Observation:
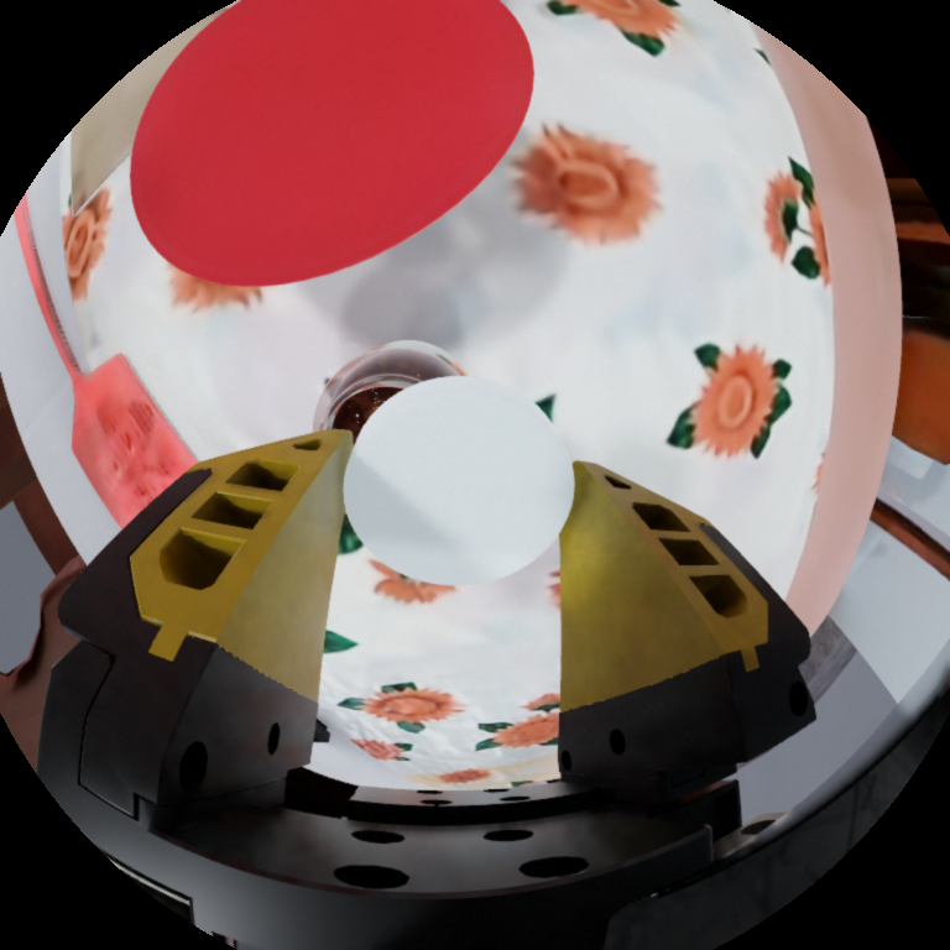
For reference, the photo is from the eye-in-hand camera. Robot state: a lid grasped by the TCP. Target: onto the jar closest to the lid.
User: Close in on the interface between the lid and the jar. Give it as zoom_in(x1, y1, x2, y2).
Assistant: zoom_in(170, 260, 700, 790)
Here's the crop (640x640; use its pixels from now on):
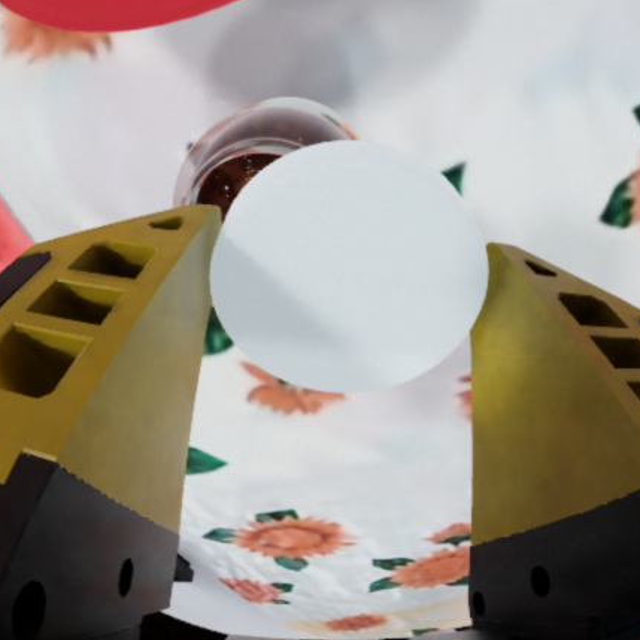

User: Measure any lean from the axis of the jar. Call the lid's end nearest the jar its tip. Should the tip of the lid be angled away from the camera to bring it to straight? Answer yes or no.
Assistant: yes

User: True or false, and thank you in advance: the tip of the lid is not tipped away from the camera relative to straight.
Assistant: True

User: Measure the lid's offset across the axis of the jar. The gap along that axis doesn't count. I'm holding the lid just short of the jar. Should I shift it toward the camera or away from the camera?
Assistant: I should shift it away from the camera.

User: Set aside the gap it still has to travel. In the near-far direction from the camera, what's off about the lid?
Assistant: It's too near the camera.

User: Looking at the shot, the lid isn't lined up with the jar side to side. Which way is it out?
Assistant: Right

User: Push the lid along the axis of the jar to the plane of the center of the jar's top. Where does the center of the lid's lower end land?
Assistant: [346, 225]

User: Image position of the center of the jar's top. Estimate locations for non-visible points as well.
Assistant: [263, 238]

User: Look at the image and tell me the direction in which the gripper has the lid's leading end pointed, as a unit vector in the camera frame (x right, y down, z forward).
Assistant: [-0.08, -0.52, 0.85]

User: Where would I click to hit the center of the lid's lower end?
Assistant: [348, 268]

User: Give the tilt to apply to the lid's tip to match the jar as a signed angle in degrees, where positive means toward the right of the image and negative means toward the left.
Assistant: +2°

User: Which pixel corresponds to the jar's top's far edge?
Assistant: [254, 316]
